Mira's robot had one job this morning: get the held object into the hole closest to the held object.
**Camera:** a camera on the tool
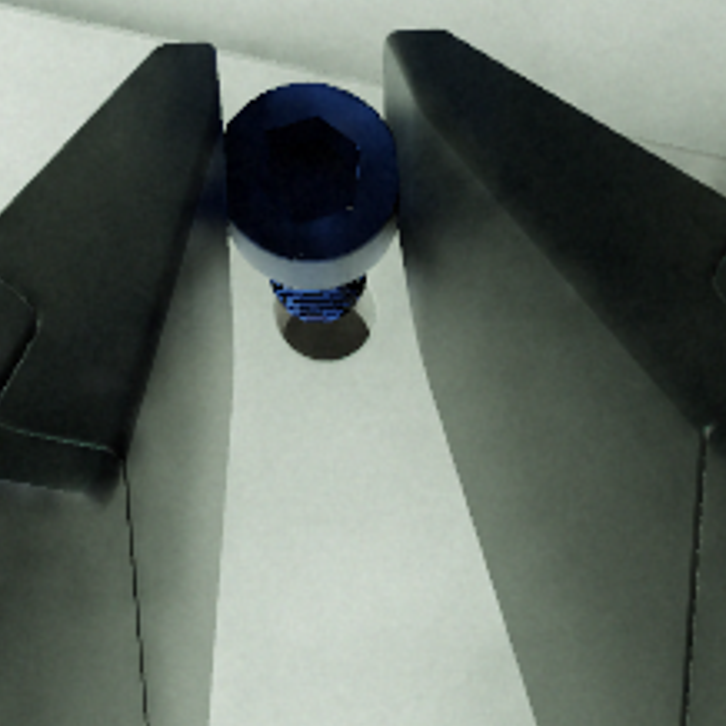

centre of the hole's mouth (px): (324, 309)
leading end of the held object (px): (317, 272)
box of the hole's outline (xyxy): [275, 260, 374, 359]
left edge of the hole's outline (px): (275, 311)
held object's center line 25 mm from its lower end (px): (308, 180)
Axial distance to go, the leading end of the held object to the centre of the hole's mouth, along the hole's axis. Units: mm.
Can't tell exactly from nearly end-on: probably 12 to 29 mm. A side view would settle it.
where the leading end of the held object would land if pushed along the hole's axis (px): (321, 329)
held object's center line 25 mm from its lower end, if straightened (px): (309, 170)
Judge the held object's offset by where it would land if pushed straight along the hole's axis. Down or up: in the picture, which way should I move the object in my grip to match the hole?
up
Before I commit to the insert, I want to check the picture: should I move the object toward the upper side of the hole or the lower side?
Move it toward the upper side in the picture.
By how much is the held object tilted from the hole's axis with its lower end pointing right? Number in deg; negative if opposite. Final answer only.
0
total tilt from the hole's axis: 2 degrees
